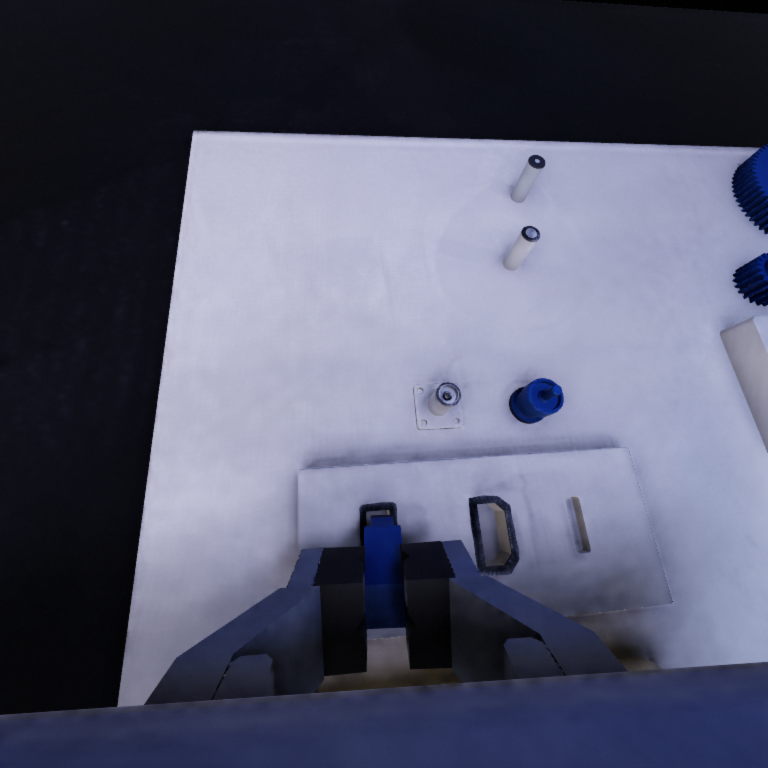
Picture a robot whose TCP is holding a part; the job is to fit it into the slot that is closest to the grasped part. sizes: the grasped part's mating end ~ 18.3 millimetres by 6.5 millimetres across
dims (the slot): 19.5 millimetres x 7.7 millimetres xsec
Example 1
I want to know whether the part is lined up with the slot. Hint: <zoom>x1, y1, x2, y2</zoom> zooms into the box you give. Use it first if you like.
<zoom>320, 450, 490, 620</zoom>
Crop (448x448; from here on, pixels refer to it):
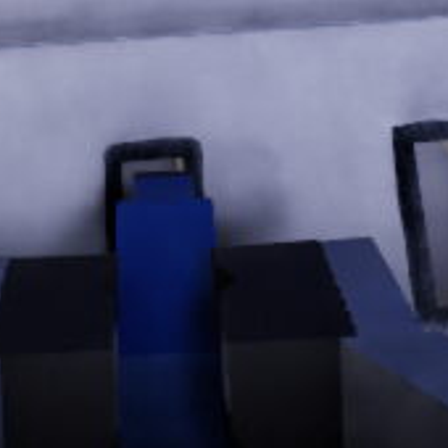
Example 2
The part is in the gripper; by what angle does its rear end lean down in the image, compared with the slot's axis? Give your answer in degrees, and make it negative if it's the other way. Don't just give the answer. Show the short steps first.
Leading end at (164, 253)
20 mm back along its center line: (169, 363)
If it were straight, that would be at (182, 283)
The difference has a component of 83.1 px down in the image
At about 12.57 px/mm, that's 83.1 / 12.57 = 6.6 mm
Its rear end leans asin(6.6 / 20) = 19° that way, so its leading end points up in the image
Answer: 19
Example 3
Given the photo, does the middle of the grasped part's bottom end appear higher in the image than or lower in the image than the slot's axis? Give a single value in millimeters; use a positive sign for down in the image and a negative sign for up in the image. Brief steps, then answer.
Leading end at (164, 253), slot at (158, 247)
Gap along the axis ≈ 6.8 mm
Pushed straight in, it lands at (160, 245)
Its miss has a component of 1.7 px up in the image
Scale that way ≈ 9.31 px/mm
Offset = 1.7 / 9.31 = 0.2 mm
Answer: -0.2
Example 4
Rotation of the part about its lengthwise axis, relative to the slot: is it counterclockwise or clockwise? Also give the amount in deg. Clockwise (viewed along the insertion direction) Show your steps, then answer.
Across its leading end, its midline runs from (135, 254) to (194, 252)
Matched to the slot, that would run from (135, 255) to (194, 251)
So it's rolled about 2° clockwise
Answer: 2° clockwise
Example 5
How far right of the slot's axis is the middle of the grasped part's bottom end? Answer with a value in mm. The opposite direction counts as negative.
0.2
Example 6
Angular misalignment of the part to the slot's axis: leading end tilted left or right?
right
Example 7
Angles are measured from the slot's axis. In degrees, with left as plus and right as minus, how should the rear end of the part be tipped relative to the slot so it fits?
-3°
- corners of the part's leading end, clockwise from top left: (133, 172), (192, 170), (196, 333), (137, 336)
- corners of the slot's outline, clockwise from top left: (120, 161), (184, 156), (197, 336), (130, 343)
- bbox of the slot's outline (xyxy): [120, 156, 197, 343]
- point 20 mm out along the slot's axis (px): (173, 273)
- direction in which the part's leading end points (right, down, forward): [-0.02, -0.02, 1.00]
